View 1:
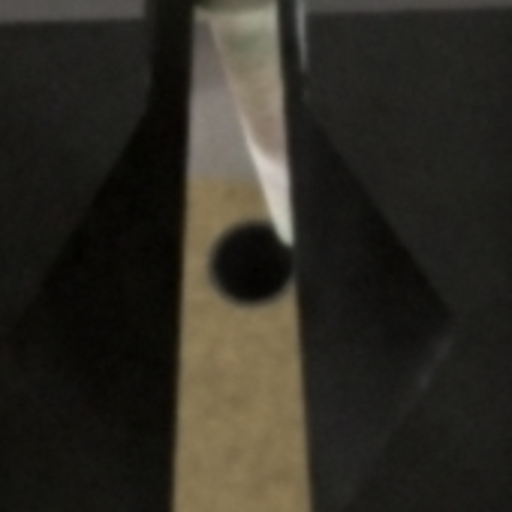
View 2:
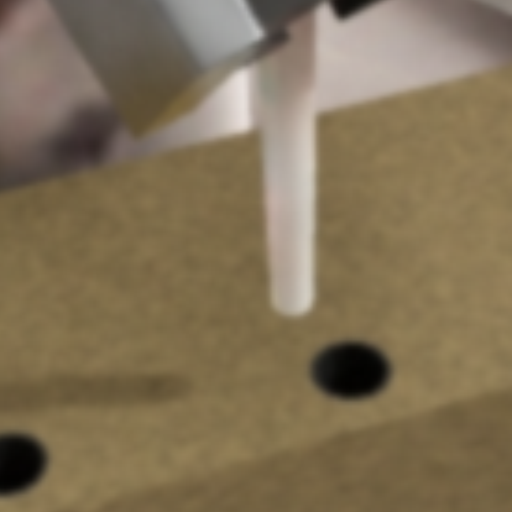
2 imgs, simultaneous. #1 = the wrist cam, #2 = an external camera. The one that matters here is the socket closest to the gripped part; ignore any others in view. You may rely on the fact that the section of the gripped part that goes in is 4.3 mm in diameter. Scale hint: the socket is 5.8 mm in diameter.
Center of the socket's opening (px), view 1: (253,263)
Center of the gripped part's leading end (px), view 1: (300,225)
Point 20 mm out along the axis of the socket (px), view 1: (214,145)
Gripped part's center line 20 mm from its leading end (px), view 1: (267,86)
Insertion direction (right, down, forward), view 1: [0.11, 0.55, 0.83]
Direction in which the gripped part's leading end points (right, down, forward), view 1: [0.10, 0.58, 0.81]
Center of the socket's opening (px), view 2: (350,370)
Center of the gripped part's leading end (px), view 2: (292,301)
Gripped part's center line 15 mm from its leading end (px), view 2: (286,163)
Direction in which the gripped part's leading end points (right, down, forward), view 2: [0.09, 0.74, 0.66]
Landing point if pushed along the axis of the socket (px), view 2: (296,380)
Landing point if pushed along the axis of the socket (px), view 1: (314,277)

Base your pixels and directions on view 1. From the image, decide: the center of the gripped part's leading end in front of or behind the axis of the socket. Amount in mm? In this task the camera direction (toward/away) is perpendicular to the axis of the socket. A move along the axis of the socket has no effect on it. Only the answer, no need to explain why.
2.5 mm in front

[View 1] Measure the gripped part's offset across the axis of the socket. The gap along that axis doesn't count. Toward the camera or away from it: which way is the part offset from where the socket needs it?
Toward

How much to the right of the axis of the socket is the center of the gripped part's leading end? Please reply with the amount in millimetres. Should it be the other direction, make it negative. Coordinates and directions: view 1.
3.9

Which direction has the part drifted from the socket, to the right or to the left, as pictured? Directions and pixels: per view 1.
It has drifted to the right.

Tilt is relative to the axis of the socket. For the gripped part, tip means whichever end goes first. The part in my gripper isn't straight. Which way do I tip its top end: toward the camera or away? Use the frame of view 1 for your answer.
Toward the camera.

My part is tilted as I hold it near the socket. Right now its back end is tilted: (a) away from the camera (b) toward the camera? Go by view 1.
a
